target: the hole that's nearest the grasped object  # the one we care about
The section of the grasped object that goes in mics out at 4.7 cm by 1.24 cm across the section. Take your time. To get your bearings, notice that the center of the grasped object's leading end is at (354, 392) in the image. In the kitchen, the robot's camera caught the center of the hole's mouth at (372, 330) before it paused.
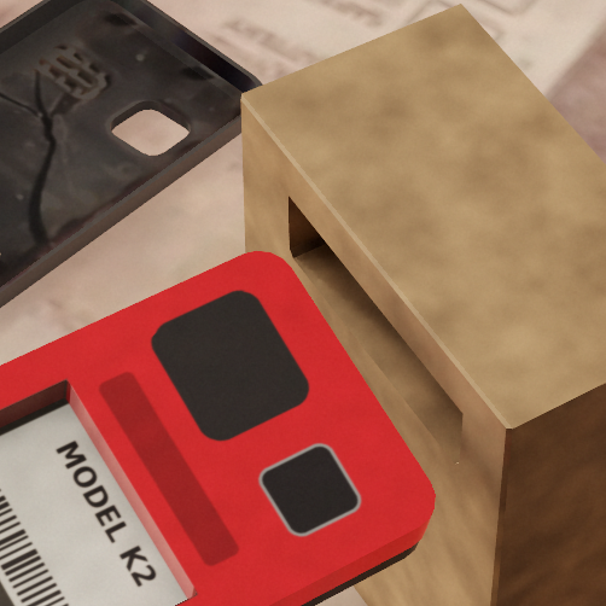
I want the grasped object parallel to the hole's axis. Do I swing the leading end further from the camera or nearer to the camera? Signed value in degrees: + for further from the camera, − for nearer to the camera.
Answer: 0.4

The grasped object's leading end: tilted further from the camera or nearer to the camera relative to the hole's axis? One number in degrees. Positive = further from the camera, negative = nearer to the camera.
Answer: -0.4

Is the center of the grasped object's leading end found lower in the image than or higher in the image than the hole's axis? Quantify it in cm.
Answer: lower, 0.7 cm

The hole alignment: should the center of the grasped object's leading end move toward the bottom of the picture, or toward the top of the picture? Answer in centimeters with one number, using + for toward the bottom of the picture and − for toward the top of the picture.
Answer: -0.7

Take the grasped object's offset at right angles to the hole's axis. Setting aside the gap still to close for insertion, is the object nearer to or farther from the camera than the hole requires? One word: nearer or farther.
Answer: nearer

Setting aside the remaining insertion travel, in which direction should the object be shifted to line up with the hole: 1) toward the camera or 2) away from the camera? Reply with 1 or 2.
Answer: 2

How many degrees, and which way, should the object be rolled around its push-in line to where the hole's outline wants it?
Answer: 13.7° counterclockwise.

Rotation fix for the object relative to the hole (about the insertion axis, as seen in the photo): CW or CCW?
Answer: CCW

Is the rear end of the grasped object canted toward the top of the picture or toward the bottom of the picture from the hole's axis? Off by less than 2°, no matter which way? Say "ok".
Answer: ok
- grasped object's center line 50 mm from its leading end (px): (31, 551)
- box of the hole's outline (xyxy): [288, 195, 463, 469]
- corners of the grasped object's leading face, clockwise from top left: (278, 247), (444, 502), (430, 538), (270, 289)
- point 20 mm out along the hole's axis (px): (252, 385)
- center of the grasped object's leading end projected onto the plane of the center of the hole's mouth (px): (420, 361)
